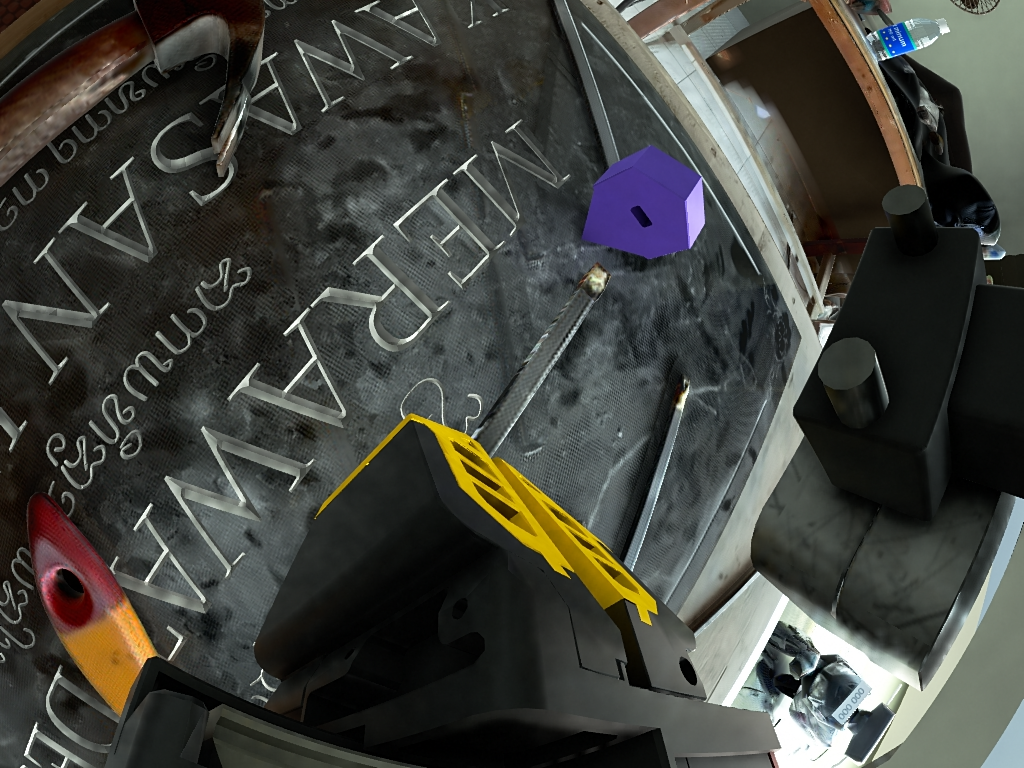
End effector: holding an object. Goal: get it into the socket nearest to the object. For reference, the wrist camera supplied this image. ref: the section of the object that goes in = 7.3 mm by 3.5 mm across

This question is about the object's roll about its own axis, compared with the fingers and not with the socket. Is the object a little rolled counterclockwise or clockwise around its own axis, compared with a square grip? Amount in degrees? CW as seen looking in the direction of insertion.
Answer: counterclockwise, 3°
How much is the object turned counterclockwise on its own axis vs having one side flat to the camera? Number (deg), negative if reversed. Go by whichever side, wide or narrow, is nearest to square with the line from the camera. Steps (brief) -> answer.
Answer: Across its leading end, its midline runs from [597, 261] to [611, 275]
Square to the camera, that would run from [595, 262] to [613, 274]
So it's rolled about 22° clockwise
Answer: -22
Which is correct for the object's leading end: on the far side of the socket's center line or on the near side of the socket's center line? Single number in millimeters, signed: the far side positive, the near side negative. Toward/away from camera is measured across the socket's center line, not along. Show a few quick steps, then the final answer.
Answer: Leading end at [604, 268], socket at [641, 216]
Gap along the axis ≈ 32.6 mm
Pushed straight in, it lands at [647, 210]
Its miss has a component of 9.1 px to the near side
Scale that way ≈ 1.99 px/mm
Offset = 9.1 / 1.99 = 4.6 mm
Answer: -4.6
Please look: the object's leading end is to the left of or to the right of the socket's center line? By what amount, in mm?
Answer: right, 0.4 mm
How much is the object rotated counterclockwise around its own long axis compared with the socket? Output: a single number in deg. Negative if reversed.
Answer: 3
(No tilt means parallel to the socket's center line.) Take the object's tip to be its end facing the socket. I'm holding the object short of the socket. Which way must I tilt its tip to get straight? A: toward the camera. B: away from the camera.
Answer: B
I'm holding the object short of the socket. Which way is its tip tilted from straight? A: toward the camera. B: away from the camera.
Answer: A
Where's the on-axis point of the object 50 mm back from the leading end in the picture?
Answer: [512, 402]
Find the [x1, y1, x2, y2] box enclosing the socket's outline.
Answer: [628, 204, 653, 228]
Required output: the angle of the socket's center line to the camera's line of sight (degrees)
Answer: 45°
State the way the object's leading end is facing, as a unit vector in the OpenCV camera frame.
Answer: [0.56, -0.81, 0.19]
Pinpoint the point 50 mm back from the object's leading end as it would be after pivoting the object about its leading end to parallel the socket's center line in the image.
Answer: [510, 394]
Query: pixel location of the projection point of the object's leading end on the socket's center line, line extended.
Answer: [597, 274]
